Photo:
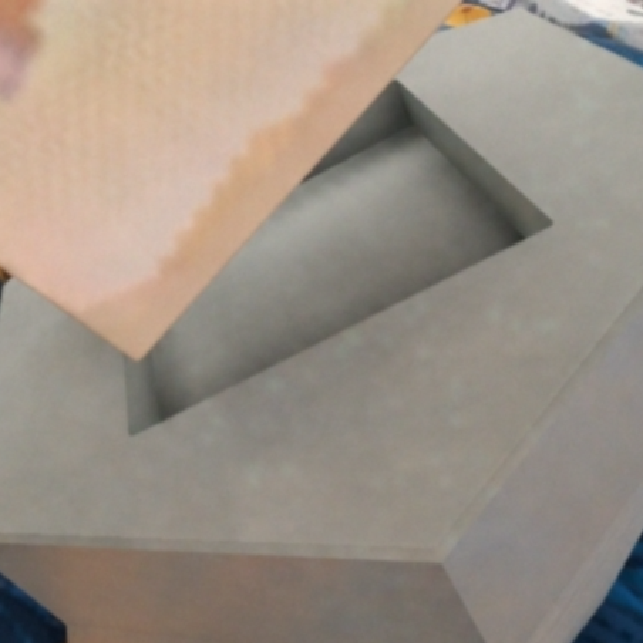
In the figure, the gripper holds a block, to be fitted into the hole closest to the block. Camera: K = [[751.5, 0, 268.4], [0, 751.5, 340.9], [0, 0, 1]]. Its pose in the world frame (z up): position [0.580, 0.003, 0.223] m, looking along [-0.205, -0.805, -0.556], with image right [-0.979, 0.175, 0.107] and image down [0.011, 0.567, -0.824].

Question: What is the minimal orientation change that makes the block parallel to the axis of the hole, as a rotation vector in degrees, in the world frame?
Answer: [-2, -18, 2]
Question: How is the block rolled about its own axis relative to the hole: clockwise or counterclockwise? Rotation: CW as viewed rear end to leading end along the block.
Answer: Counterclockwise
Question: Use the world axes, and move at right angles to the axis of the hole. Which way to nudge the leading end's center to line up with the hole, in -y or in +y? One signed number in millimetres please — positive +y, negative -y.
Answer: +1
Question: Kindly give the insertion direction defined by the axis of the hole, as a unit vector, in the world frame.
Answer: [-0.52, -0.02, -0.85]
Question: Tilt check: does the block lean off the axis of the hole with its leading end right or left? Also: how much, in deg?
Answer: Right, 18°
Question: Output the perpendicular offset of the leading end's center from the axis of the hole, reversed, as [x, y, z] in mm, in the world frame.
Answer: [0.6, 1.1, -0.4]
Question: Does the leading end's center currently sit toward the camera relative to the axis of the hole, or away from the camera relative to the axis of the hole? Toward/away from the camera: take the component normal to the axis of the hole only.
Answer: Away
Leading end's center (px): (241, 132)
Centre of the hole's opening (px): (285, 227)
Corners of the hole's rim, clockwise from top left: (114, 229), (395, 78), (555, 223), (128, 438)
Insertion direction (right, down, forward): [0.42, 0.68, 0.60]
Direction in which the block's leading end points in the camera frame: [0.68, 0.55, 0.49]
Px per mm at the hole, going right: 6.2
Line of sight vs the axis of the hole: 60°
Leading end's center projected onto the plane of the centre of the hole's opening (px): (287, 222)
